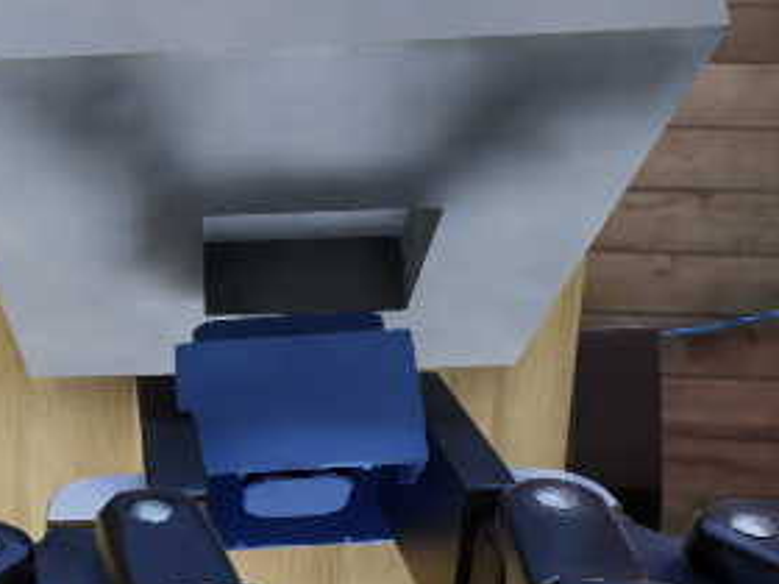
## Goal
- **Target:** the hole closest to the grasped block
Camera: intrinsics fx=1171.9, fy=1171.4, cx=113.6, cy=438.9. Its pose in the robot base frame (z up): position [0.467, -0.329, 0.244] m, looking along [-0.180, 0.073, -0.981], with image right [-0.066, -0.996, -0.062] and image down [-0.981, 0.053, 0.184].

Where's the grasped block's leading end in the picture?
(284, 359)
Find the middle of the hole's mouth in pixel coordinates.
(313, 267)
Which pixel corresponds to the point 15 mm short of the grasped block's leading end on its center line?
(293, 452)
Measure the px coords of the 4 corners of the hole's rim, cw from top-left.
(203, 216), (444, 207), (406, 310), (204, 316)
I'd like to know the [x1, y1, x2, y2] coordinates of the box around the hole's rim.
[203, 207, 444, 316]
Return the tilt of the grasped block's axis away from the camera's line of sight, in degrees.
62 deg
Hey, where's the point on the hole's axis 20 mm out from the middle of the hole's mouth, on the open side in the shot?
(320, 391)
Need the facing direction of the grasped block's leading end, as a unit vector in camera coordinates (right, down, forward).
[-0.02, -0.91, 0.42]
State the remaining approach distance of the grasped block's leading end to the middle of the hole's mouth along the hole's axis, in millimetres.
14.7 mm
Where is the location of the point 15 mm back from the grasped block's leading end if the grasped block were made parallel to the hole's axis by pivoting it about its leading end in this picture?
(288, 456)
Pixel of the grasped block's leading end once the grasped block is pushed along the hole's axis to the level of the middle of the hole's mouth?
(279, 269)
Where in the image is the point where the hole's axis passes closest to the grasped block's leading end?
(318, 357)
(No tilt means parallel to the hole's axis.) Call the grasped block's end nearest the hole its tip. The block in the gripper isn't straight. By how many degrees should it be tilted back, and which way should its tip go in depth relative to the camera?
6°, tip toward the camera
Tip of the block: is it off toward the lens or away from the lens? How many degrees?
Away from the lens, 6°
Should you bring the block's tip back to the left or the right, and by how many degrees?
The right, 3°
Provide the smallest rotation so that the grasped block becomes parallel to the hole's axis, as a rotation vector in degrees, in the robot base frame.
[-1, -6, -2]
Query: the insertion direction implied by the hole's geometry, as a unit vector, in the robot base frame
[0.87, -0.03, -0.49]
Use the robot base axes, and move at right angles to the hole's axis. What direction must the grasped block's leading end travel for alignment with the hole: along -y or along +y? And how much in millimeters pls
-y, 4.9 mm
